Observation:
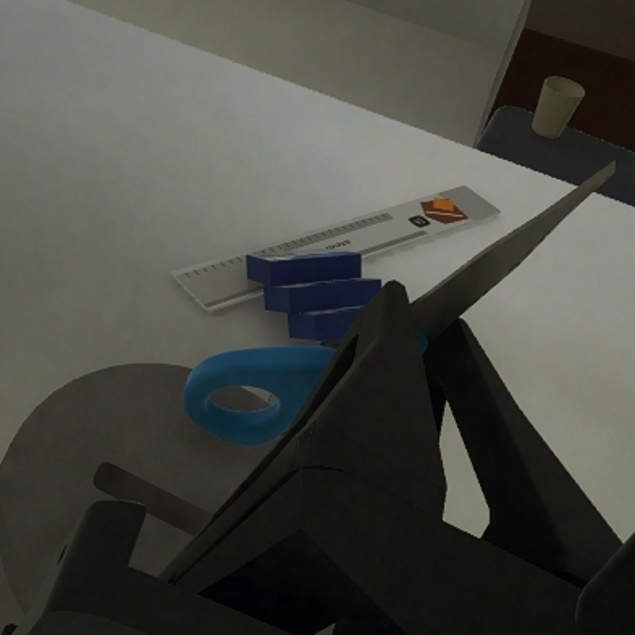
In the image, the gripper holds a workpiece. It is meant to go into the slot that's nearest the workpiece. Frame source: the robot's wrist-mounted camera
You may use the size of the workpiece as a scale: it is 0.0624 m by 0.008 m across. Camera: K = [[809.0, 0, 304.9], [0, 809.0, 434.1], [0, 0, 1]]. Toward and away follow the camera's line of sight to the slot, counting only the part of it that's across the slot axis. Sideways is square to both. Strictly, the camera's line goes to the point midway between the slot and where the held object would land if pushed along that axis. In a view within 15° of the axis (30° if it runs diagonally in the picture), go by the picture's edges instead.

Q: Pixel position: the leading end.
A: (265, 448)

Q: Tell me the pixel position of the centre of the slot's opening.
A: (201, 524)

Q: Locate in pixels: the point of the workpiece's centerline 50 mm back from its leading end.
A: (351, 378)

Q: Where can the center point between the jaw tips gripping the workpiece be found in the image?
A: (411, 316)

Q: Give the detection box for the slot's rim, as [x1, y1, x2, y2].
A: [93, 465, 298, 580]

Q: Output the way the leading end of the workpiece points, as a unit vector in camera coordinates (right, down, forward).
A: [-0.45, 0.35, 0.82]

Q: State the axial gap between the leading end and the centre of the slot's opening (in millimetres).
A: 12 mm

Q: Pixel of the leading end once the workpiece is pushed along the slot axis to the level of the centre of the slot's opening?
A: (247, 467)

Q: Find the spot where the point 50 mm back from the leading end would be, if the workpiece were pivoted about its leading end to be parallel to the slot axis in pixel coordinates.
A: (359, 347)

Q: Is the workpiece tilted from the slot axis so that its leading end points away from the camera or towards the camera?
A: away

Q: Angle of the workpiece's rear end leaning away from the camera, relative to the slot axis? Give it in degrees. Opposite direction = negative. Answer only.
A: -11

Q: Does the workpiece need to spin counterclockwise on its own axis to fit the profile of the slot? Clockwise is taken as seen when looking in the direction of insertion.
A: no

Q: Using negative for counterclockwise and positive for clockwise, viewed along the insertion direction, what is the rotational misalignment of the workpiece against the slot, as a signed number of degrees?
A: -6°

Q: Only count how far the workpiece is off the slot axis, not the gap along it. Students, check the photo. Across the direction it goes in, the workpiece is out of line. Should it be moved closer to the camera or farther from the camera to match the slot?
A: Closer

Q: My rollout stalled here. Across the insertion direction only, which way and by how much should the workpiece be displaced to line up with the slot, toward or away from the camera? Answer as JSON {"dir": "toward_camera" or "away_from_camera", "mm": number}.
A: {"dir": "toward_camera", "mm": 27}

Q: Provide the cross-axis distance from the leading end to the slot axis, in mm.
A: 27 mm
